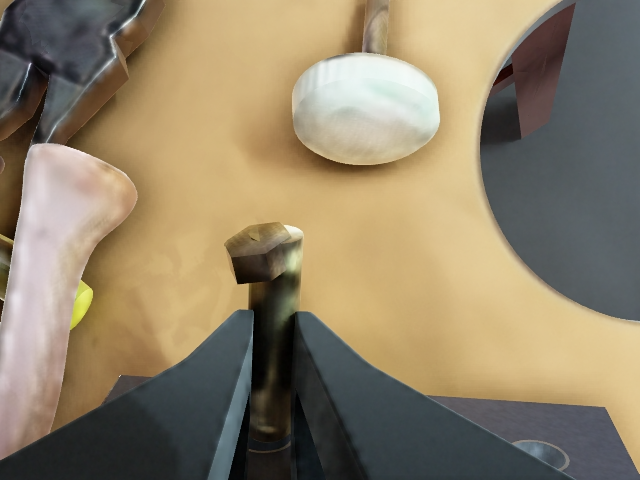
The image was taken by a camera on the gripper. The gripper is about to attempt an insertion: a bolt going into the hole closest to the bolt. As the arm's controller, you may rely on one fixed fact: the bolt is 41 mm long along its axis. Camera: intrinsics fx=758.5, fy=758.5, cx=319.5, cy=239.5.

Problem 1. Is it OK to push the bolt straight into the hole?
No. Tilt the bolt's back end 5° away from the viewer, pivoting on its leading end. Move the bolt 1 mm to the left. Then push it straight in.

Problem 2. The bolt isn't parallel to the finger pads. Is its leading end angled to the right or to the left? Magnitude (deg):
right, 1°
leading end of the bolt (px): (267, 432)
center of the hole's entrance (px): (263, 436)
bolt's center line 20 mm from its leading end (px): (269, 339)
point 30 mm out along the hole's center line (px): (265, 286)
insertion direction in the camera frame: [-0.03, 0.94, 0.34]
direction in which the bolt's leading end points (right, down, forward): [-0.05, 0.91, 0.42]

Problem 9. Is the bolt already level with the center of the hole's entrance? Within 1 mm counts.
yes
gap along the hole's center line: 1 mm
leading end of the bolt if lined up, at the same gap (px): (263, 432)
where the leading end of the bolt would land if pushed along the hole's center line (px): (267, 436)
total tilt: 5°
